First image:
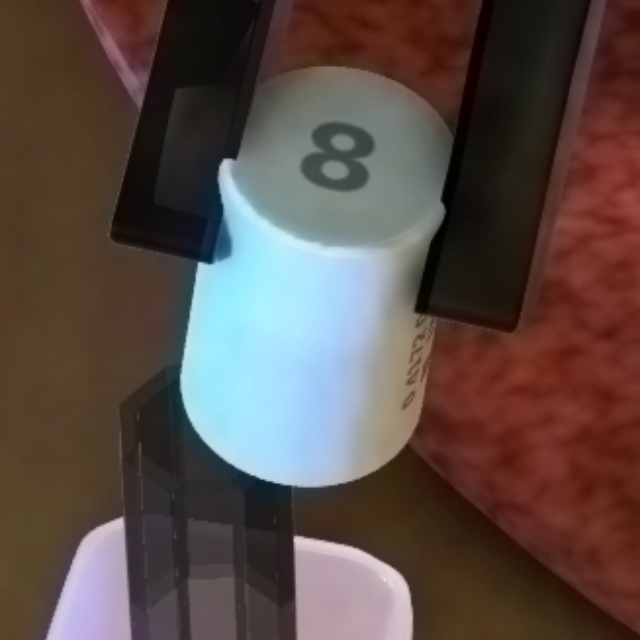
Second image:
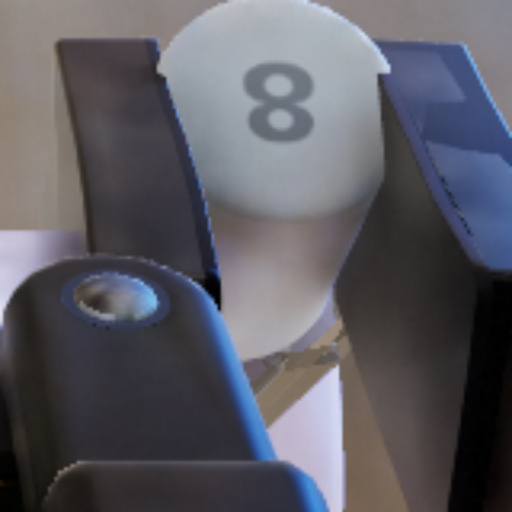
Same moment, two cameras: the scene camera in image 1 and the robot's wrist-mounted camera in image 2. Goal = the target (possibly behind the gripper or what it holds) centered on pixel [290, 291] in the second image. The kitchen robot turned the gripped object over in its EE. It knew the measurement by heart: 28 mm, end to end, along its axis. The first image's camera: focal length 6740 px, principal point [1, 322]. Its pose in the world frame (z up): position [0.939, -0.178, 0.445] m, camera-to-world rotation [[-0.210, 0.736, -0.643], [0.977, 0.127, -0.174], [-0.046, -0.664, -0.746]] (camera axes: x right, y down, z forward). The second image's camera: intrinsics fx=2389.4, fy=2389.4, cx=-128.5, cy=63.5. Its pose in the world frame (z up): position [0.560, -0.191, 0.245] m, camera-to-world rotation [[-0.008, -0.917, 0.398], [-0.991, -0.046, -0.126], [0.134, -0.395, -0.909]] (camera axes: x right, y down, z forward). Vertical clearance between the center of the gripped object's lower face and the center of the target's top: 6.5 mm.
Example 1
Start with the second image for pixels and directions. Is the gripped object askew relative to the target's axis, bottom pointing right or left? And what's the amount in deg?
right, 7 degrees
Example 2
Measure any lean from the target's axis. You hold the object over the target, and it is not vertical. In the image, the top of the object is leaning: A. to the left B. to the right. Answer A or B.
A
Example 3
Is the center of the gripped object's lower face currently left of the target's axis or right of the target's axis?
left
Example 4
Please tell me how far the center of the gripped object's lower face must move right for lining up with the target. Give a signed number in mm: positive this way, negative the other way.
7
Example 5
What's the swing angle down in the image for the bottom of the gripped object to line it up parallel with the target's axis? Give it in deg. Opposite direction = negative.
-3
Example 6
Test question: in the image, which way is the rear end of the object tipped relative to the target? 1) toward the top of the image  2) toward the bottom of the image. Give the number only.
1
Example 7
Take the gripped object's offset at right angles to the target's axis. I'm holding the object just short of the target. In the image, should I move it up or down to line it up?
down
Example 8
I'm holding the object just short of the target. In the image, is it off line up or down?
up
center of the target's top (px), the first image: [205, 427]
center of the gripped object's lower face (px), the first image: [301, 389]
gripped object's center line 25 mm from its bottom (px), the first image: [335, 178]
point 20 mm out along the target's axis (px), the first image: [198, 246]
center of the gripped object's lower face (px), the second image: [221, 254]
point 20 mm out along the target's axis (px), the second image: [369, 207]
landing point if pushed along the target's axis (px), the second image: [200, 280]
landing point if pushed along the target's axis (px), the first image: [302, 447]
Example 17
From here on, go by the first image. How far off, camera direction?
2 mm too close to the camera.
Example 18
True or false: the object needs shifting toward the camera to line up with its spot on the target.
False
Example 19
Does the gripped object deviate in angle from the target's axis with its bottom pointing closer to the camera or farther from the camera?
farther
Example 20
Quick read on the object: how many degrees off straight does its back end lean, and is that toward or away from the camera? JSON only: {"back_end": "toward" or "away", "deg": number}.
{"back_end": "toward", "deg": 5}
